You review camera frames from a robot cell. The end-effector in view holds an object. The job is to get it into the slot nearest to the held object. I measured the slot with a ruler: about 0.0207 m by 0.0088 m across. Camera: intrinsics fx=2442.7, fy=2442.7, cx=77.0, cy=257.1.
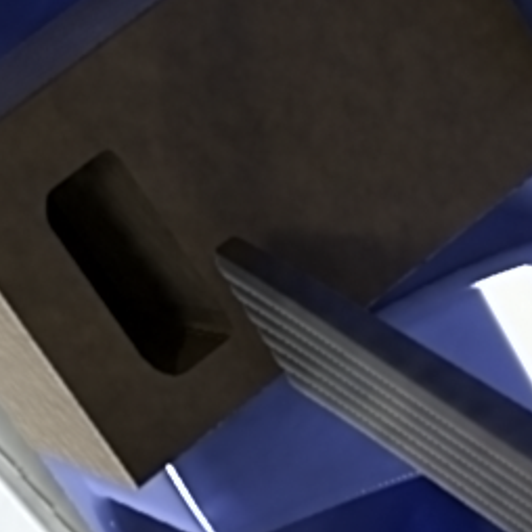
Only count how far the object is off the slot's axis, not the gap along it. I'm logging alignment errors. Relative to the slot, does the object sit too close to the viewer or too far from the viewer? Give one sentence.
It sits too far from the viewer.
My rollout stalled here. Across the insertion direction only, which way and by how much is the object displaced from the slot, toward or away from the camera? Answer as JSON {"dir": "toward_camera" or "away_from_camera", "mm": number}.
{"dir": "away_from_camera", "mm": 9}
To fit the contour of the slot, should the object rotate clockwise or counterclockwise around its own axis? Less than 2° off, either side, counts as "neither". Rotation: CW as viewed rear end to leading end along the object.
neither
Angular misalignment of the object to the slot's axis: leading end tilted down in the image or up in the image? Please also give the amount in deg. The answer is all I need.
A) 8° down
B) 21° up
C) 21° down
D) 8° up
D
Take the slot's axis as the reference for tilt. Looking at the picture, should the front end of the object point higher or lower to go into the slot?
lower
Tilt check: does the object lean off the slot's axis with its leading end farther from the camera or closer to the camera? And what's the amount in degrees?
Farther, 1°
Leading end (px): (262,311)
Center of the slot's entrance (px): (137,267)
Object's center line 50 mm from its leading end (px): (496,460)
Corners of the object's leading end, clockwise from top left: (204,250), (231,231), (319,371), (292,390)
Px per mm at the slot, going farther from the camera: 10.7
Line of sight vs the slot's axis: 18°
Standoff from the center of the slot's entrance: 10 mm
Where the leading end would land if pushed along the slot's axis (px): (223,305)
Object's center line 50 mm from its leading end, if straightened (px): (529,353)
